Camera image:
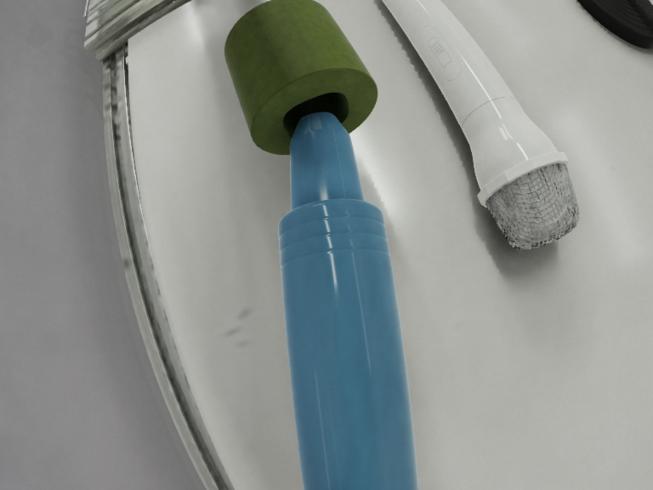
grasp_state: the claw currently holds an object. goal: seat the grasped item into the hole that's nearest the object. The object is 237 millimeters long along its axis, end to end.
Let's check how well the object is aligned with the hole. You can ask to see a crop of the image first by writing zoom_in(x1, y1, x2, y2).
zoom_in(210, 50, 540, 380)
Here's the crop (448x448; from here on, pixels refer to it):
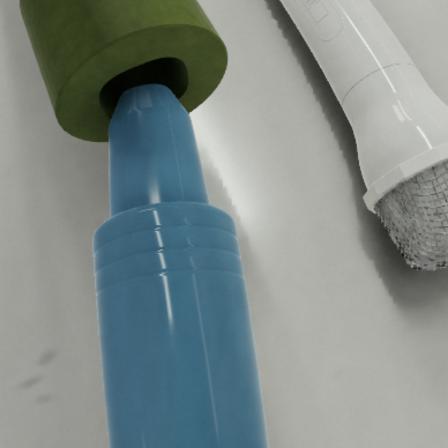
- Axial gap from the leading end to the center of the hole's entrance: 0.0021 m
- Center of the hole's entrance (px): [145, 91]
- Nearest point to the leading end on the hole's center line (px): [148, 97]
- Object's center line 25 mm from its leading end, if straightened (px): [185, 185]
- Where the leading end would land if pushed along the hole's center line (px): [145, 97]
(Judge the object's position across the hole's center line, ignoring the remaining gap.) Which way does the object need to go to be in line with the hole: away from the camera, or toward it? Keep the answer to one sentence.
It needs to go toward the camera.
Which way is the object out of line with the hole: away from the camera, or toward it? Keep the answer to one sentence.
It is out of line away from the camera.
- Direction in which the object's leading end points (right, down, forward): [-0.11, -0.96, 0.28]
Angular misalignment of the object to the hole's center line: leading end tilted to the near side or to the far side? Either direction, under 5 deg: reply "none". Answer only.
Far side
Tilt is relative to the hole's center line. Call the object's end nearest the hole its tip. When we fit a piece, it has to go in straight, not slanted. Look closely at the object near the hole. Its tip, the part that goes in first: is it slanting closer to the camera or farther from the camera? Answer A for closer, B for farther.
B
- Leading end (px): [147, 103]
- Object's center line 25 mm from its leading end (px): [158, 188]
